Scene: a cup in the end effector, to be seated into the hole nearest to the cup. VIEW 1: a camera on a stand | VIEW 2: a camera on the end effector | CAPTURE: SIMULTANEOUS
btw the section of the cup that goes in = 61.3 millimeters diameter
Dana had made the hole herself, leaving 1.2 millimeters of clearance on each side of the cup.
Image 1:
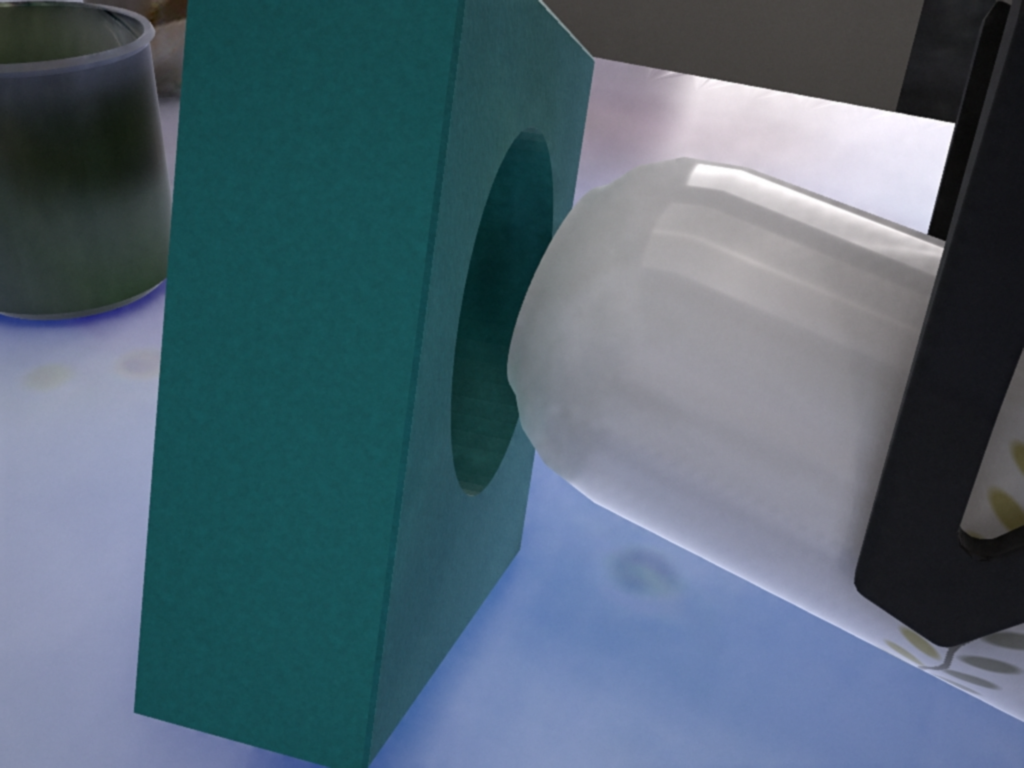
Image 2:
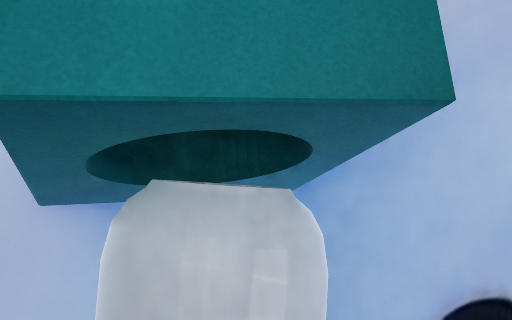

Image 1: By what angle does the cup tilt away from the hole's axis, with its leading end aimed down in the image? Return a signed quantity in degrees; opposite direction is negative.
-14
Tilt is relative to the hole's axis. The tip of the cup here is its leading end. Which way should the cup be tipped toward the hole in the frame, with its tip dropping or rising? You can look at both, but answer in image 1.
dropping
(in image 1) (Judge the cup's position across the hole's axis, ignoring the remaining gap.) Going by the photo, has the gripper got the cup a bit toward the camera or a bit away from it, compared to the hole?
A bit away from the camera, 3 mm.
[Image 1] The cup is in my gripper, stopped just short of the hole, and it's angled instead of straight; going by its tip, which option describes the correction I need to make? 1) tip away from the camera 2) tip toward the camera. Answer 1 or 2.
2
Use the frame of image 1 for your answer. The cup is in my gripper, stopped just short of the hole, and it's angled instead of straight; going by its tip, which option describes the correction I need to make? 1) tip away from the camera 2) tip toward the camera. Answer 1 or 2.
2
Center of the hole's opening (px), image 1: [508, 315]
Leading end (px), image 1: [559, 289]
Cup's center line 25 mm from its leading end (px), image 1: [691, 347]
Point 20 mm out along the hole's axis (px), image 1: [622, 334]
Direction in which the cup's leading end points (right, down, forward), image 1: [-0.88, -0.42, 0.25]
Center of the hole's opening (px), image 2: [201, 163]
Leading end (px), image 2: [221, 184]
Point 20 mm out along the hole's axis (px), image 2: [207, 232]
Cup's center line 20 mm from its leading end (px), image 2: [216, 256]
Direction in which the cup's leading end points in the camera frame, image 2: [0.07, -1.00, 0.04]
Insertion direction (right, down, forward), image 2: [-0.10, -0.97, 0.23]
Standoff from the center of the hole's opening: 7 mm
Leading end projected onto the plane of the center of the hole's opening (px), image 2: [219, 158]
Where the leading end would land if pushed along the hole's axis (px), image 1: [518, 283]
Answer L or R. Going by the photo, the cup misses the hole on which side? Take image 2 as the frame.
R
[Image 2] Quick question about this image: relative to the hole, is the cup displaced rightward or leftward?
It's displaced rightward.
